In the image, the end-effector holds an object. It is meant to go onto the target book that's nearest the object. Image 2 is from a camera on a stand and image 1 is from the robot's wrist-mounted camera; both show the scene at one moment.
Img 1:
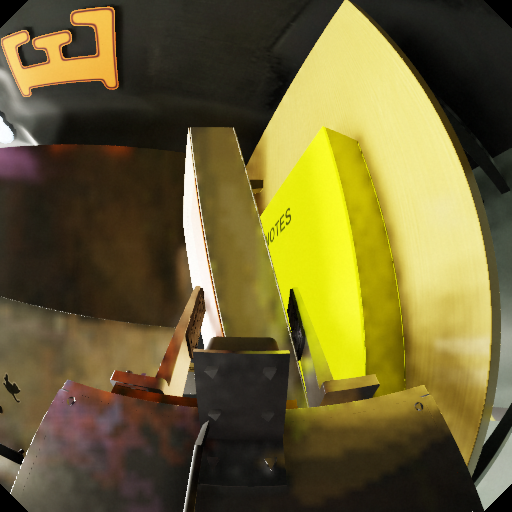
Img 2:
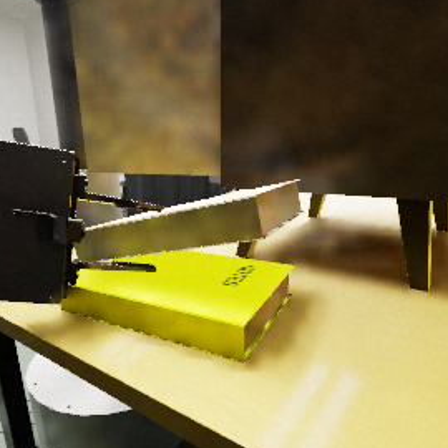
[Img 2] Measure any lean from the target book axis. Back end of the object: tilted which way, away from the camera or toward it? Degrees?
Away from the camera, 9°

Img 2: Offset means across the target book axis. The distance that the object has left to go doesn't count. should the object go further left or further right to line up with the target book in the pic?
further left

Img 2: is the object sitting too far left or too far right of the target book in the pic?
too far right

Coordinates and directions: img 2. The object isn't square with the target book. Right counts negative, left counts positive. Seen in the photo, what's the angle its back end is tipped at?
11°

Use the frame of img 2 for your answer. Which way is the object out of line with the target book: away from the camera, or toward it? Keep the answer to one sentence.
It is out of line away from the camera.

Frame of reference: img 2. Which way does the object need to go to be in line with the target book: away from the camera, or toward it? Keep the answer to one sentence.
It needs to go toward the camera.
